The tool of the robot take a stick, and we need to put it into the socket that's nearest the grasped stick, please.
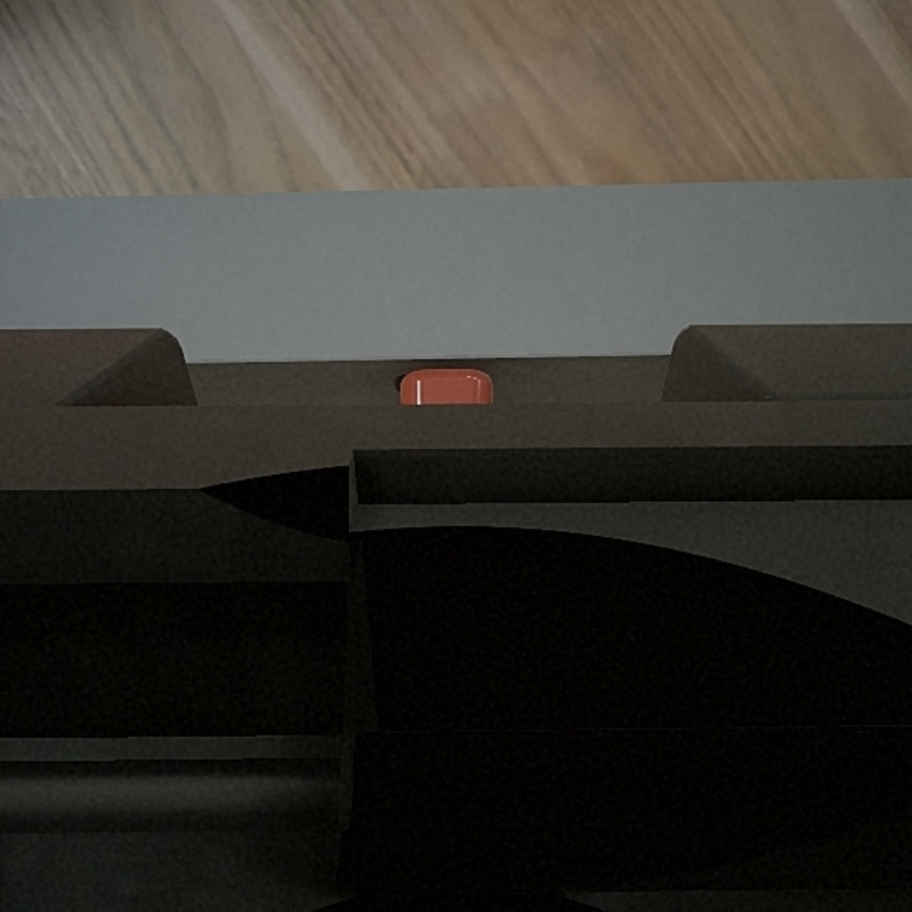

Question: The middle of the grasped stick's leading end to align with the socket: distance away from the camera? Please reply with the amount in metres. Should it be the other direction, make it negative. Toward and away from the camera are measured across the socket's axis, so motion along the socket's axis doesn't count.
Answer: 0.0112
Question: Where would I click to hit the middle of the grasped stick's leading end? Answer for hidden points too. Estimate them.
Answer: (446, 373)
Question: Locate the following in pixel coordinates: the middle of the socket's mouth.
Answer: (439, 384)
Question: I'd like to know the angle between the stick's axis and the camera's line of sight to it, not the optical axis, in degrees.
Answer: 68°
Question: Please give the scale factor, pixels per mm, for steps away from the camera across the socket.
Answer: 1.5
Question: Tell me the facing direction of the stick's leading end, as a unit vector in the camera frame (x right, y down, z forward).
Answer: [-0.01, -0.96, 0.26]
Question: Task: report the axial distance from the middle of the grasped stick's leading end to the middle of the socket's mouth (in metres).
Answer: 0.0018 m
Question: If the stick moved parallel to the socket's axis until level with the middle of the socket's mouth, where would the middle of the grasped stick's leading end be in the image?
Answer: (446, 366)
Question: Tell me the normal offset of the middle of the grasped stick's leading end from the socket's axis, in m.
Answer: 0.0113 m
